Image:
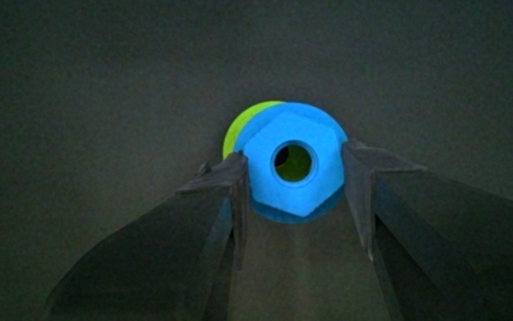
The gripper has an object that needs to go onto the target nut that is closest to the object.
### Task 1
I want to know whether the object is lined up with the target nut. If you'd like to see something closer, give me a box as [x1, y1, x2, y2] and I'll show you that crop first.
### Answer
[210, 50, 420, 260]
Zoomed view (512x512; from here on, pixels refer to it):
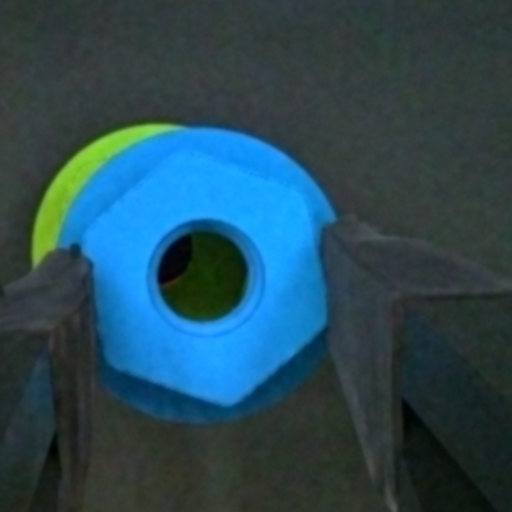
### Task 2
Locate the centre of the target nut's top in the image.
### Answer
(152, 248)
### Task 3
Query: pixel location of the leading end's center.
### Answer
(199, 275)
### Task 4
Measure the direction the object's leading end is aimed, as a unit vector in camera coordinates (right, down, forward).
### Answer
[0.01, -0.02, 1.00]
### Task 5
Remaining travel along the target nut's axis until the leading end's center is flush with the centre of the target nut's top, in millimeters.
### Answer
Hard to tell from nearly end-on: probably 1 to 19 mm. A look from the side would settle it.
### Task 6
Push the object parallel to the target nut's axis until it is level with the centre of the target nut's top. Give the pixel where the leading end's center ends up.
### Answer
(202, 277)
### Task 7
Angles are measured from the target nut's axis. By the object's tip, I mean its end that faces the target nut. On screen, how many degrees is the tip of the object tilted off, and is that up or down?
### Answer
2.2°, up
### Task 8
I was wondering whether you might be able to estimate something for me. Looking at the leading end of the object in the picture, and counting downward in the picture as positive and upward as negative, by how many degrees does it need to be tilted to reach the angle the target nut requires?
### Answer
+2.2°
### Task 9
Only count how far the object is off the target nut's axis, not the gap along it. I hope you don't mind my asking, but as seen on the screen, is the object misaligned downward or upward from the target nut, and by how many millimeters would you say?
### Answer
Downward, 3.6 mm
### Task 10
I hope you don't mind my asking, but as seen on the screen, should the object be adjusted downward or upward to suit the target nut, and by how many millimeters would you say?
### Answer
Upward, 3.6 mm
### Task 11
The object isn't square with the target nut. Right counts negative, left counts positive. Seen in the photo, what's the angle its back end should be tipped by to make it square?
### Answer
4.5°
